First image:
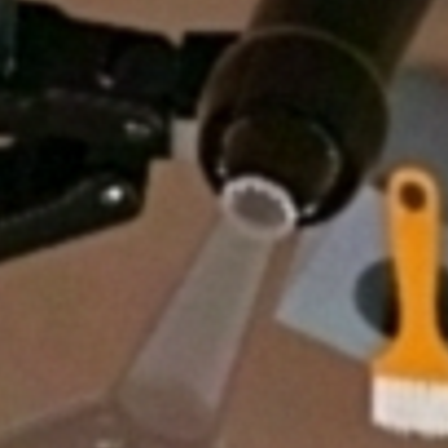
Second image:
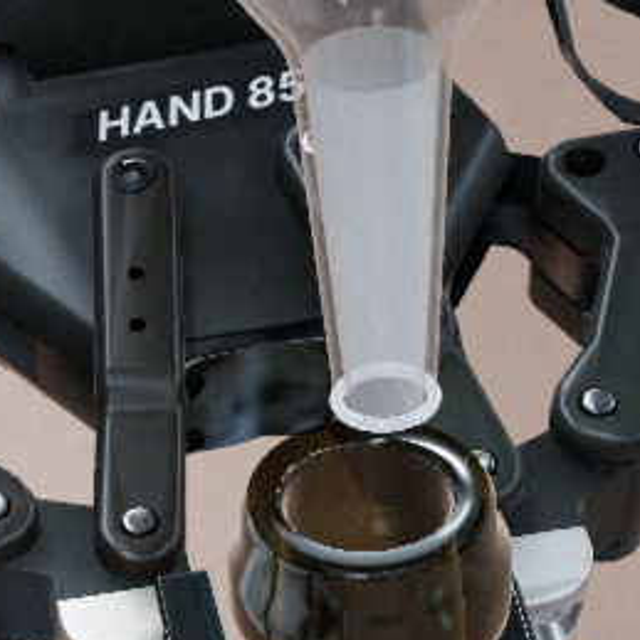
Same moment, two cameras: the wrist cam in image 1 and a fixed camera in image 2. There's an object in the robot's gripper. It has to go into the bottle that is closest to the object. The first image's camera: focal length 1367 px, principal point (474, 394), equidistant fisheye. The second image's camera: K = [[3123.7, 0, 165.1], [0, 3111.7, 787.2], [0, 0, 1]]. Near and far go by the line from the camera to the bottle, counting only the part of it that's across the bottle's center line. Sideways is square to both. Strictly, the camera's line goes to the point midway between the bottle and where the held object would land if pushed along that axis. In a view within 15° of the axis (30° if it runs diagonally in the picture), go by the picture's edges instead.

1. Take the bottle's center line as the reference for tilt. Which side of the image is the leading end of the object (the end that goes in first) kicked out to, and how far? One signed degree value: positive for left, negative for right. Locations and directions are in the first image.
-4°
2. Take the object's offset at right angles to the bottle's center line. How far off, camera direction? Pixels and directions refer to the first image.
2.2 mm too close to the camera.
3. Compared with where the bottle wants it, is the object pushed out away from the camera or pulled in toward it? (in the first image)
Pulled in
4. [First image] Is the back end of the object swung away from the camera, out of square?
Yes
